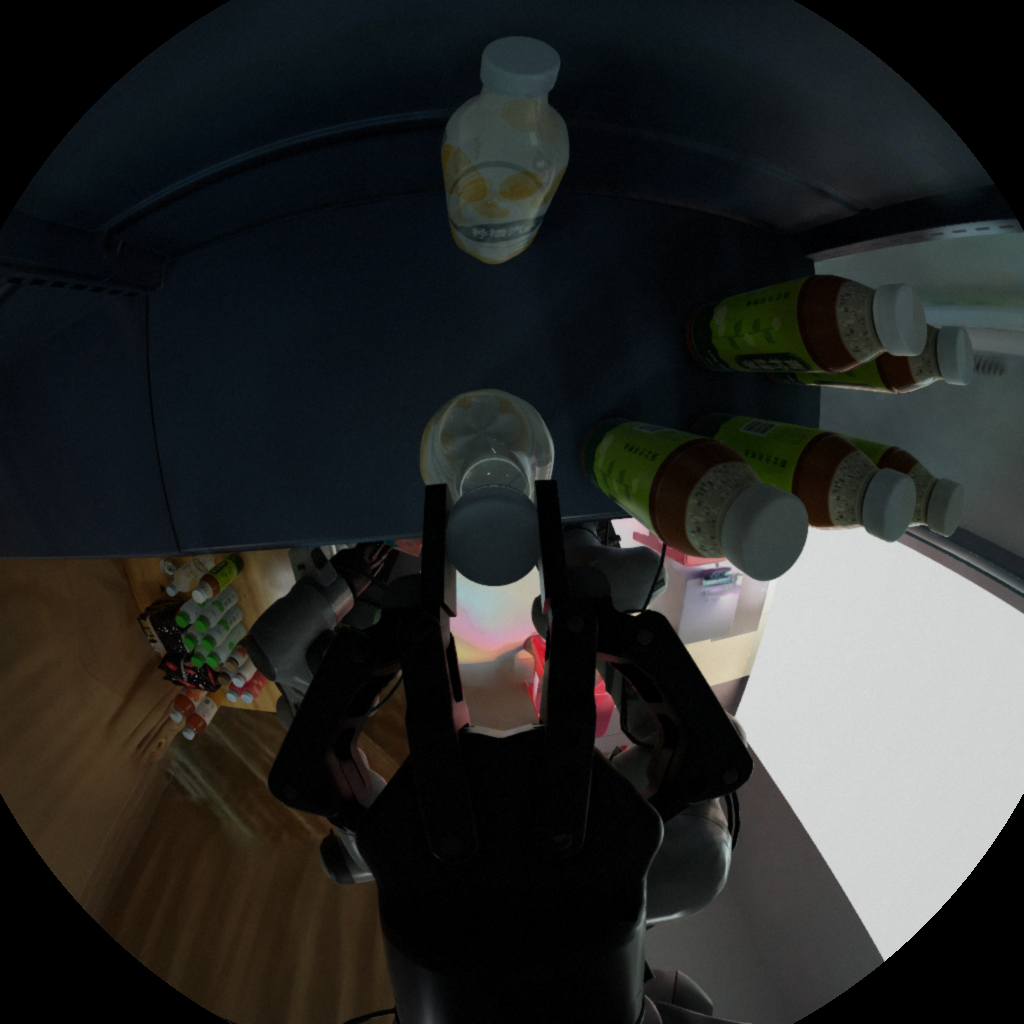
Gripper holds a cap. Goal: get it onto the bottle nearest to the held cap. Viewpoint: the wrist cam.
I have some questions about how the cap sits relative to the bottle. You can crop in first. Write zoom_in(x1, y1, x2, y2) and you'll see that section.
zoom_in(430, 430, 640, 640)
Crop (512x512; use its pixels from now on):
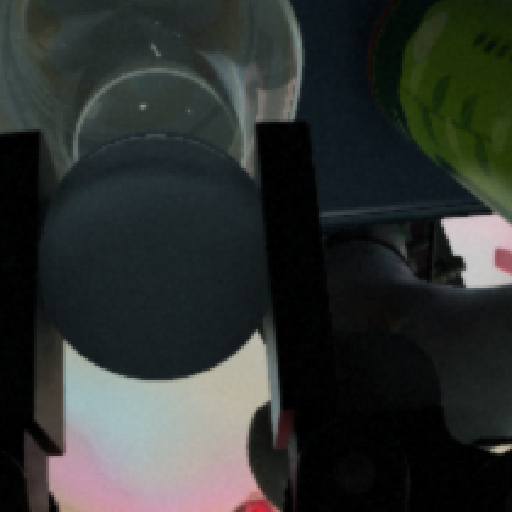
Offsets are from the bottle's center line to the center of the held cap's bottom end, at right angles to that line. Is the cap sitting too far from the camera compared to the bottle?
Yes
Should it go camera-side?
Yes.
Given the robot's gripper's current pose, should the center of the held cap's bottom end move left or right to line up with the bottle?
right
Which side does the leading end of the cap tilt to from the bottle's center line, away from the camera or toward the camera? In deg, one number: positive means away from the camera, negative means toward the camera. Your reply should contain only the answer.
1
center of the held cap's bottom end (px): (157, 236)
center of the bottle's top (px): (156, 152)
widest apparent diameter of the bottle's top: 185 px
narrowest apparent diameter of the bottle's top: 177 px
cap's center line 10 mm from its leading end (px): (156, 264)
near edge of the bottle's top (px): (142, 61)
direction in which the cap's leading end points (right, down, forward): [-0.03, -0.30, 0.95]
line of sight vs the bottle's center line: 15°
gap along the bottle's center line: 2.4 mm
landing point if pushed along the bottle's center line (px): (156, 230)
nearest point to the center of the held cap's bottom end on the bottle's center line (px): (157, 157)
